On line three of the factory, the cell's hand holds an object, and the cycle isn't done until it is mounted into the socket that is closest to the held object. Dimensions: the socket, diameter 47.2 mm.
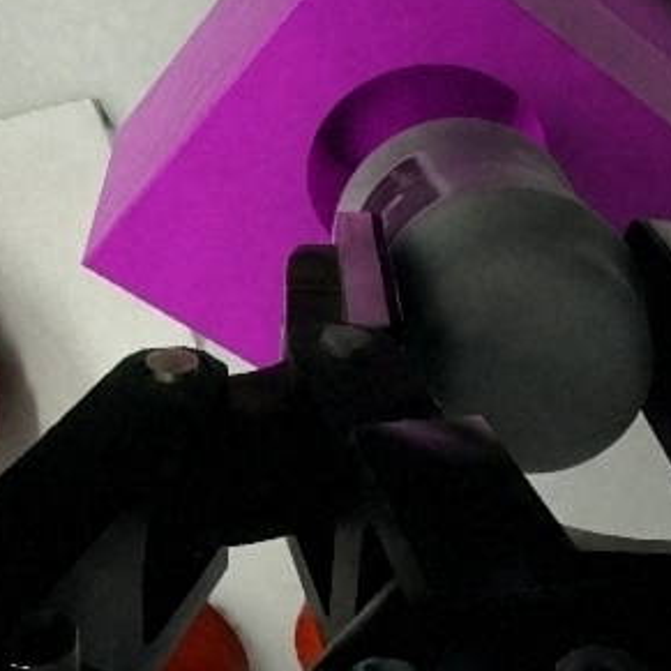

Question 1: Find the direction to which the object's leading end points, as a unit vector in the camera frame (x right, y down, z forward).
[0.00, -0.25, 0.97]

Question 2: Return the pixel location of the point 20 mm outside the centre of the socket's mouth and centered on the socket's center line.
(436, 229)

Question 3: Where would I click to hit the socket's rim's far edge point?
(444, 269)

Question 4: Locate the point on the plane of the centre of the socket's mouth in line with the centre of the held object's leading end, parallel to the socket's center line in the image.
(441, 169)

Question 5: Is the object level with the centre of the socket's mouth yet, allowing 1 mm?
no

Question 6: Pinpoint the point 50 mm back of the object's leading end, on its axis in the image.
(509, 323)

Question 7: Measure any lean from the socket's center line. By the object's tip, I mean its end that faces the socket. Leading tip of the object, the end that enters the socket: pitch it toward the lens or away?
Toward the lens

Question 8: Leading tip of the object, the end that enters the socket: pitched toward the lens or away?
Away

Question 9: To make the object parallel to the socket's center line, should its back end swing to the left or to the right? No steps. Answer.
left

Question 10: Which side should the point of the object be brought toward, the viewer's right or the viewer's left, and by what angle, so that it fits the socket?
The viewer's right, 6°

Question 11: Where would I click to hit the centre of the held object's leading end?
(454, 239)

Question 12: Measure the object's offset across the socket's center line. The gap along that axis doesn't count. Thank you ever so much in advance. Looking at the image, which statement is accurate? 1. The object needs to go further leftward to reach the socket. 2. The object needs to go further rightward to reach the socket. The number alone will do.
1

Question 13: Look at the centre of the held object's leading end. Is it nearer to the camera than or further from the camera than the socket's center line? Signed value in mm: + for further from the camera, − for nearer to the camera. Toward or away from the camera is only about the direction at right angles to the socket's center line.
-0.4

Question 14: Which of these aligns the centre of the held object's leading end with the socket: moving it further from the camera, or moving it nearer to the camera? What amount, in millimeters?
further, 0.4 mm

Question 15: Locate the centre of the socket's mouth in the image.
(426, 174)

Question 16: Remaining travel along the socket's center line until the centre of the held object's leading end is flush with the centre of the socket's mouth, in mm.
24.9 mm

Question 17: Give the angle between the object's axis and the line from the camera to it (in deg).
16 deg
